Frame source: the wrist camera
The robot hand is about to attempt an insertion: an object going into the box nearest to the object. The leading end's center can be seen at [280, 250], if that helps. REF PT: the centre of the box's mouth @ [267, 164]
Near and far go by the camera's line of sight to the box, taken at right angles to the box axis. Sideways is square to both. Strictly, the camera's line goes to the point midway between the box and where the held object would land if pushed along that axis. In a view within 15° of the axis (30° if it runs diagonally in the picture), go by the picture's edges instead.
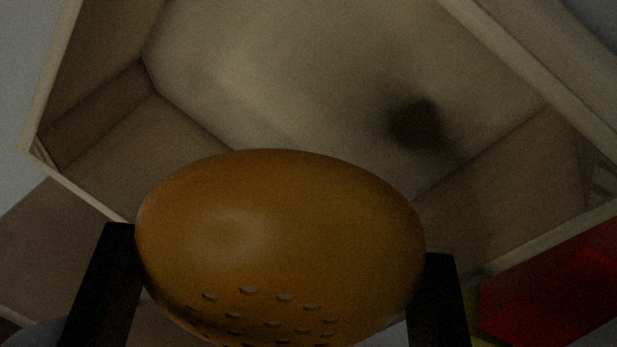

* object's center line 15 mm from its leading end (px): [276, 302]
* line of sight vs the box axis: 43 deg
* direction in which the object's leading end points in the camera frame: [0.04, -0.71, 0.70]
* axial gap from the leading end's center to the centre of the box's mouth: 17.1 mm
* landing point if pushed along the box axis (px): [301, 207]
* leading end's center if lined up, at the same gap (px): [242, 205]

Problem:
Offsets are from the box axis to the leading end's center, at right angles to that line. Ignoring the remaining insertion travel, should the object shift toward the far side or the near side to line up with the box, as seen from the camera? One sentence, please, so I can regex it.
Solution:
It should shift toward the near side.

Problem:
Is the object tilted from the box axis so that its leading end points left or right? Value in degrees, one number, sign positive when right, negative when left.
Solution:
-17

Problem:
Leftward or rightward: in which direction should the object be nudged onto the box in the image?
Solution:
Leftward

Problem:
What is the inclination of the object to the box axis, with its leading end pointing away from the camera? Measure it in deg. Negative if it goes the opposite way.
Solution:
-1
